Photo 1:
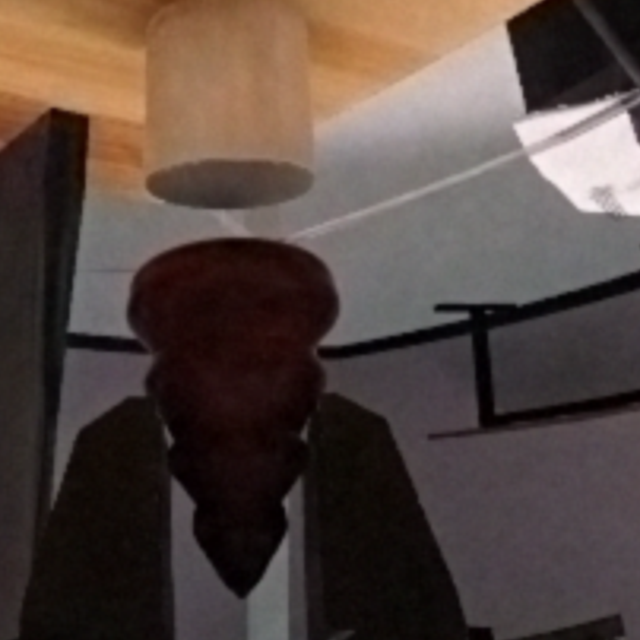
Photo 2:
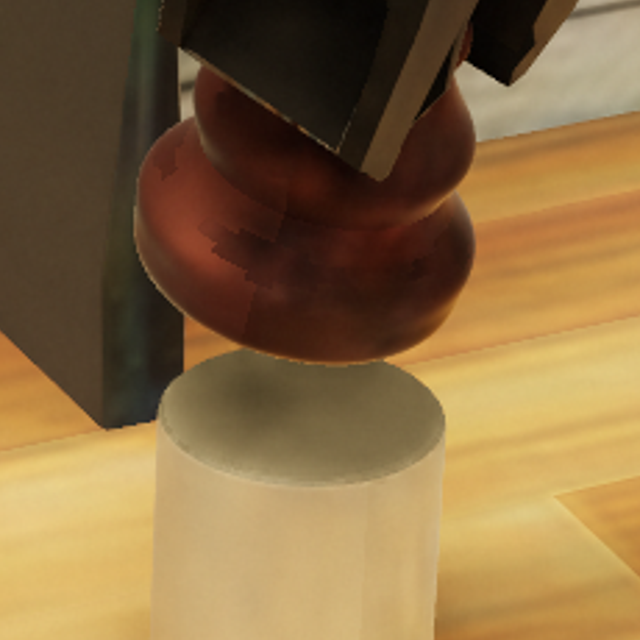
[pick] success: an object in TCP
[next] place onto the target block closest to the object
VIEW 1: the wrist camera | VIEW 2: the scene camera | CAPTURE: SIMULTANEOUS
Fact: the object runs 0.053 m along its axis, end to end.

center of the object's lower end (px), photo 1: (231, 270)
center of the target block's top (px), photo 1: (230, 188)
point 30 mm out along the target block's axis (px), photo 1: (234, 369)
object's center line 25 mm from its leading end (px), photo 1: (236, 418)
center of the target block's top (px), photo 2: (302, 409)
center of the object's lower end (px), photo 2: (288, 282)
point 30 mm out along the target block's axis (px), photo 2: (316, 136)
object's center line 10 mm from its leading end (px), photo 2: (311, 199)
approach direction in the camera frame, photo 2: [-0.04, 0.88, 0.48]
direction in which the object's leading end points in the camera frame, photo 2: [-0.23, 0.79, 0.57]
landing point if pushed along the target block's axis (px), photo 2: (282, 402)
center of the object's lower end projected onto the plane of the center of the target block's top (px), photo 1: (229, 192)
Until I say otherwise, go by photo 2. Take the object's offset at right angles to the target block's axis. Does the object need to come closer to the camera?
Yes.
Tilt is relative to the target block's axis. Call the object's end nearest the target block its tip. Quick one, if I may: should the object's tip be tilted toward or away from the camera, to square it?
Toward
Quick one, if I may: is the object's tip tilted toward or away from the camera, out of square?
Away
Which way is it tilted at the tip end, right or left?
left
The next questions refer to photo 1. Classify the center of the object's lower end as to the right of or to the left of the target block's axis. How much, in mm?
left, 0.1 mm
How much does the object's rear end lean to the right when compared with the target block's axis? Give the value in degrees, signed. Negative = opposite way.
1
